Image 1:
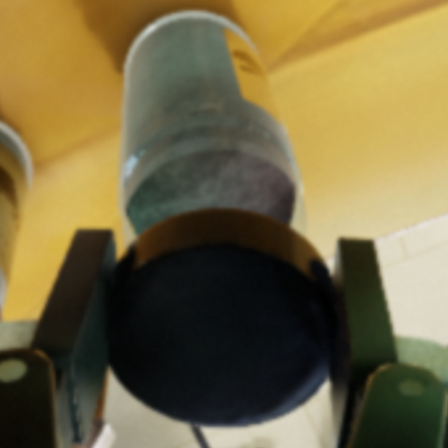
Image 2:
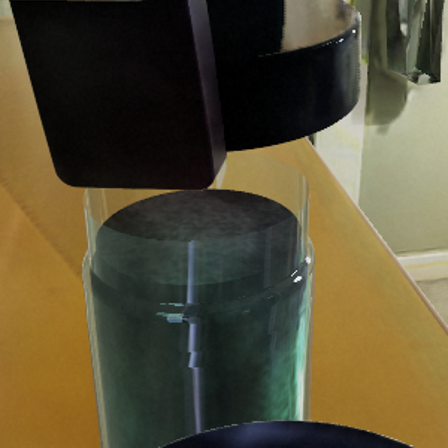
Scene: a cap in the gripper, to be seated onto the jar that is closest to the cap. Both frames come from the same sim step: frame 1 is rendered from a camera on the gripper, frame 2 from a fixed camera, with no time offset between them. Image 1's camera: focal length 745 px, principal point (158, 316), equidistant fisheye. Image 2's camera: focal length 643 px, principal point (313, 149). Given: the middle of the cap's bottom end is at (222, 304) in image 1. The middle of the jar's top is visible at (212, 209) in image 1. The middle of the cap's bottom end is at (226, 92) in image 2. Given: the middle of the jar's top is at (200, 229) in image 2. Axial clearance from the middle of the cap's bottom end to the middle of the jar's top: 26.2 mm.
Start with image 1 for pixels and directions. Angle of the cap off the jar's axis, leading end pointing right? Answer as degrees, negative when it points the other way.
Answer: 6.7
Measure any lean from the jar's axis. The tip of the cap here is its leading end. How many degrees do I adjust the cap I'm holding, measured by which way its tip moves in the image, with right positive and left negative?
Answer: -6.7°
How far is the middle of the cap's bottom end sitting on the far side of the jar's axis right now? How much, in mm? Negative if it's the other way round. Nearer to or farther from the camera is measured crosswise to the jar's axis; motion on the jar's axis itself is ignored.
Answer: 5.2
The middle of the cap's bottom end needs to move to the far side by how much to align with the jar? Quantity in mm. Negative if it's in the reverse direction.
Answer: -5.2
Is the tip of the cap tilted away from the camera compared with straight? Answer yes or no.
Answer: yes
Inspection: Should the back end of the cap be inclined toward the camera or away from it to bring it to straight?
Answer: The back end should be inclined 2.5° away from the camera.
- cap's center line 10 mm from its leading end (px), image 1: (220, 337)
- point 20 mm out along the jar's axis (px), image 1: (220, 264)
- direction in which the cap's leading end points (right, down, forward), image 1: [0.10, -0.63, 0.77]
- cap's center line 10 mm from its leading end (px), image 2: (221, 34)
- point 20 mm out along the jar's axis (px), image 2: (197, 125)
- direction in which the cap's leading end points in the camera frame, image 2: [0.02, 0.89, 0.46]
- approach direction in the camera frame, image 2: [-0.03, 0.94, 0.35]
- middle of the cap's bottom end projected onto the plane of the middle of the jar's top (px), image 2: (229, 232)
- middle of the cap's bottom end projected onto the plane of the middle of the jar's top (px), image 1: (212, 229)
